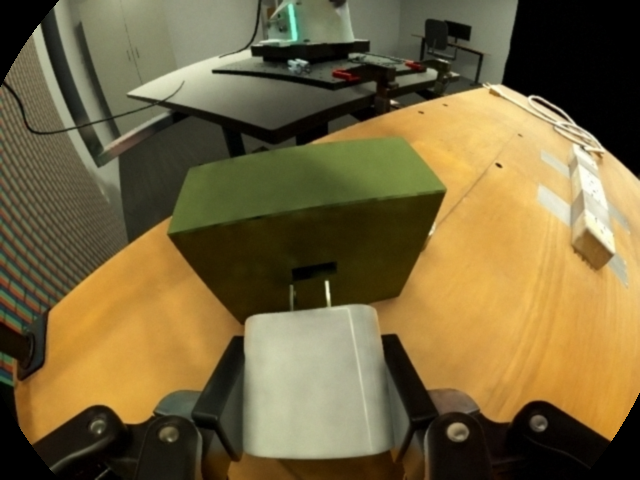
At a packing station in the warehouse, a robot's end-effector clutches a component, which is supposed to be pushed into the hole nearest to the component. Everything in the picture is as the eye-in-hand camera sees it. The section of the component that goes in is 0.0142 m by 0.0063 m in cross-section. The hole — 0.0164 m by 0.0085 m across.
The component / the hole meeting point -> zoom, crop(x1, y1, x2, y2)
crop(200, 210, 390, 400)
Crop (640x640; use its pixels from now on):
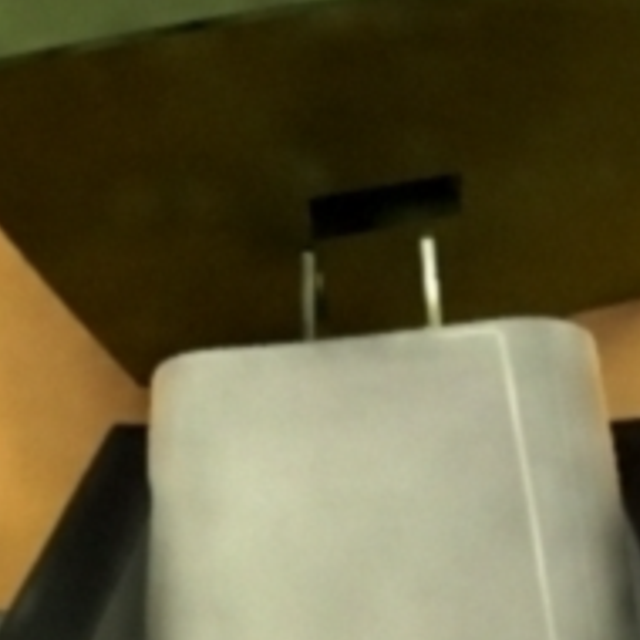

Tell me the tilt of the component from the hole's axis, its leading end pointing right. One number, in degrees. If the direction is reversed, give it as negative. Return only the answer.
7

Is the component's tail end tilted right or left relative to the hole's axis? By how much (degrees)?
left, 7°

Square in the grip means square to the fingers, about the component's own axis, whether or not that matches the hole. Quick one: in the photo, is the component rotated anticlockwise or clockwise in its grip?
It's rotated anticlockwise in its grip.

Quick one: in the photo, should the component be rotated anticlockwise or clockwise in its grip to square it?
It should be rotated clockwise in its grip.

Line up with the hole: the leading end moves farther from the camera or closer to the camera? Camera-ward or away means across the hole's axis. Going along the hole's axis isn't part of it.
closer

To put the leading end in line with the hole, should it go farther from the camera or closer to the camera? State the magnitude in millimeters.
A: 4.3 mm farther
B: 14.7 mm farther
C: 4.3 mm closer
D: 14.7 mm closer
C

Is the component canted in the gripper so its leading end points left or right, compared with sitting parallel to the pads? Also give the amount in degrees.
left, 2°

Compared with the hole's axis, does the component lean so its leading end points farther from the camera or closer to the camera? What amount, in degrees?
0°

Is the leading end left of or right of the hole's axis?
left

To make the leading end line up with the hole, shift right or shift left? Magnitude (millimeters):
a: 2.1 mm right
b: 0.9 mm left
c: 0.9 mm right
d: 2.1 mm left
a

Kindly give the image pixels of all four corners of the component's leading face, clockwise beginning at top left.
[300, 239], [432, 222], [439, 248], [314, 264]

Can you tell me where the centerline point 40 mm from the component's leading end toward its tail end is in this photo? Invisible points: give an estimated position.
[392, 624]

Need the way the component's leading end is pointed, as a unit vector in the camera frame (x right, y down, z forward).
[-0.06, -0.78, 0.62]

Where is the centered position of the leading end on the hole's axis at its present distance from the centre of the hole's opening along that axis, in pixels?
[387, 220]

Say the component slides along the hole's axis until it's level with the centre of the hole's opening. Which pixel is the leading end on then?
[368, 232]

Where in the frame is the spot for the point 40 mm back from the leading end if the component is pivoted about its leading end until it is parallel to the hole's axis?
[443, 618]
